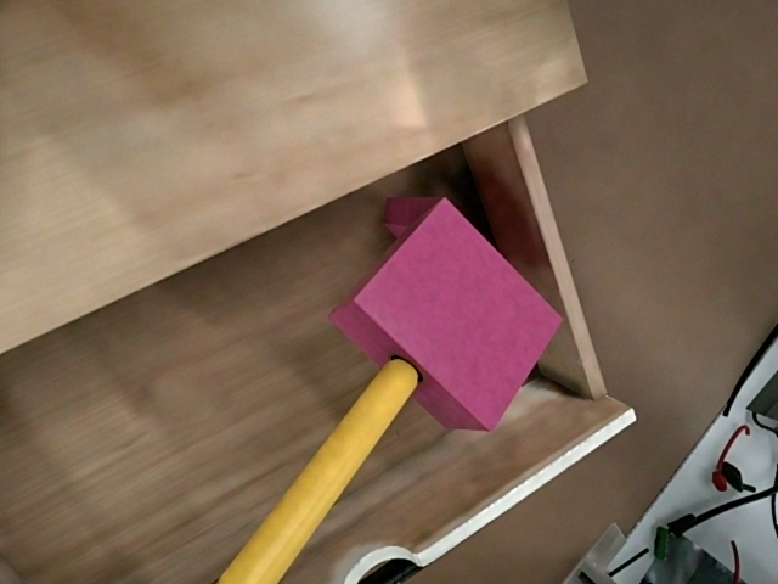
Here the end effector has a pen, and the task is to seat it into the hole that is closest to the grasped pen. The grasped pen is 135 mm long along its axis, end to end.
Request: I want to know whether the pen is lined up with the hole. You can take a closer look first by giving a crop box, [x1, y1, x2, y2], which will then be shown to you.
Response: [300, 330, 470, 500]
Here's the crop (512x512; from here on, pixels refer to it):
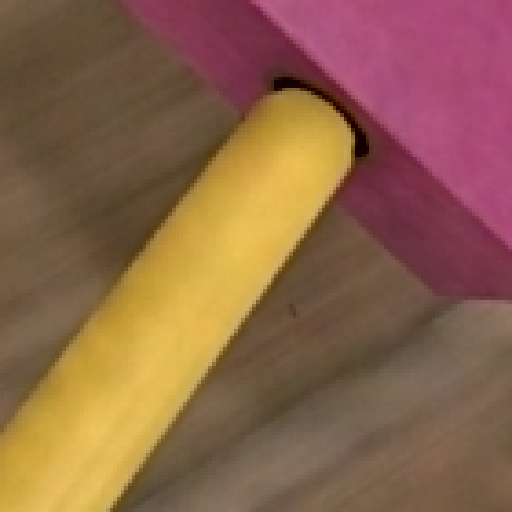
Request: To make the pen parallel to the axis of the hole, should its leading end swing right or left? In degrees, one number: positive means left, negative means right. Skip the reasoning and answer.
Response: -1
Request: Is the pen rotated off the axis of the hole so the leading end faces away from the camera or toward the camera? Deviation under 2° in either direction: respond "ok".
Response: away
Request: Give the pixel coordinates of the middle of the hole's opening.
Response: (320, 117)
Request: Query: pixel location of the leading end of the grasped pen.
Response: (315, 119)
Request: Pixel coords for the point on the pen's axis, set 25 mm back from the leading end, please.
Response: (207, 267)
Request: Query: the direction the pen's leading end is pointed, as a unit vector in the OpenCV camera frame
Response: [0.55, -0.65, 0.53]
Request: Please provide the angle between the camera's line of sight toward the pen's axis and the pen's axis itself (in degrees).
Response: 64
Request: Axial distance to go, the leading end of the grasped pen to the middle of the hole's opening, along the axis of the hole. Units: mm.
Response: 1.2 mm
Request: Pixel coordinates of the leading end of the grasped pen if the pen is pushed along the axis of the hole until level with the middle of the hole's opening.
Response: (321, 111)
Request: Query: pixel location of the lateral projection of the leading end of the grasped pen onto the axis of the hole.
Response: (315, 124)
